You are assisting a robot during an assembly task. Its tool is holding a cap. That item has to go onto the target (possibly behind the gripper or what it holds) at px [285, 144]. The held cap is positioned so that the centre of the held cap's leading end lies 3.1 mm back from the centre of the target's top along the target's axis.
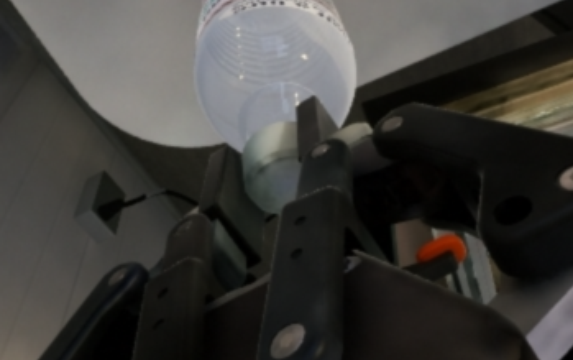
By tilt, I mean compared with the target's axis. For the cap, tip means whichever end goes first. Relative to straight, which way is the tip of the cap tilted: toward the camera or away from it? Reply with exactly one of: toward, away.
toward

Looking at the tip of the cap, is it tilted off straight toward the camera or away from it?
Toward

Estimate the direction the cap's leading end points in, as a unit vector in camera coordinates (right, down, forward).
[-0.16, -0.63, 0.76]

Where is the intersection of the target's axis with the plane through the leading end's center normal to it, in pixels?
(286, 149)

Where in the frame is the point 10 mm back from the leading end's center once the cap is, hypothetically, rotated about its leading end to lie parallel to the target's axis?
(287, 173)
